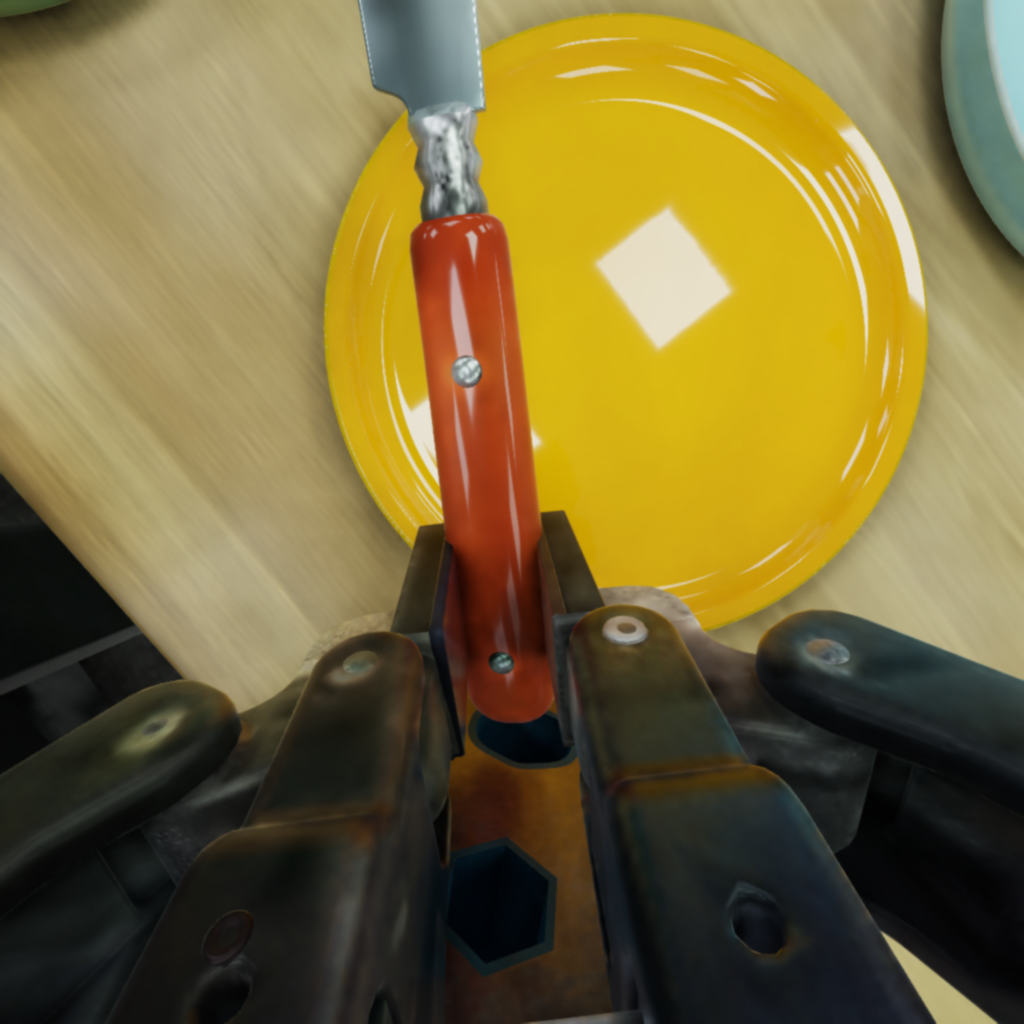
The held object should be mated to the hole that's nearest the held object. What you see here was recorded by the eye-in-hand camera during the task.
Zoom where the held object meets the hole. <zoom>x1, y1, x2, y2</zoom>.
<zoom>320, 420, 770, 870</zoom>
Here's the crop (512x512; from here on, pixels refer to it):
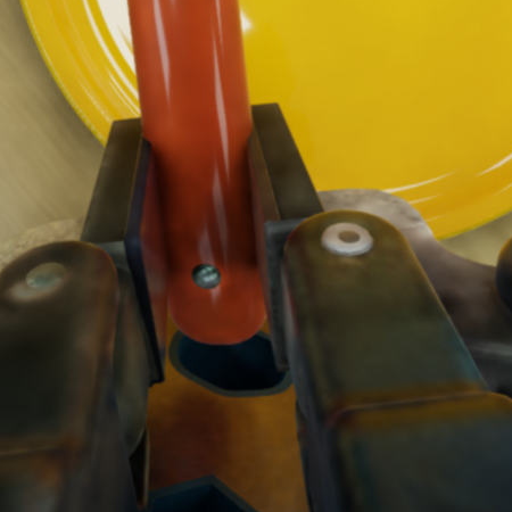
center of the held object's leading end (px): (223, 334)
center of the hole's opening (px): (232, 355)
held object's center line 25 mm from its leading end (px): (207, 209)
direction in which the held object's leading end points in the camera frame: [0.10, 0.94, 0.32]

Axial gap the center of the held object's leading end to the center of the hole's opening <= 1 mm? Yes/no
no
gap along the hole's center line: 6.4 mm
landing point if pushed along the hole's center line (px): (218, 364)

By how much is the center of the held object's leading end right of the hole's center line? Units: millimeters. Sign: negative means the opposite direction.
-2.2

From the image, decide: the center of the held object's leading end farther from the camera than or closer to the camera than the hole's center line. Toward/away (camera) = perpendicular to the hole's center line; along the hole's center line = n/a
closer

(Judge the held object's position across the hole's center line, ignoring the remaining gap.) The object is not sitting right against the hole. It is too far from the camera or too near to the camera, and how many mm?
Too near to the camera, by 2.9 mm.

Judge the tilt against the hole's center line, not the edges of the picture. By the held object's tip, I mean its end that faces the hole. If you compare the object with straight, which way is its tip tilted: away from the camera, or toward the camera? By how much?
Away from the camera, 4.0 degrees

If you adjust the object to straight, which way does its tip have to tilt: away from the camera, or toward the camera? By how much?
Toward the camera, 4.0 degrees

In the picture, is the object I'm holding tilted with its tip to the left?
No

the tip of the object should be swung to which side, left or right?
left
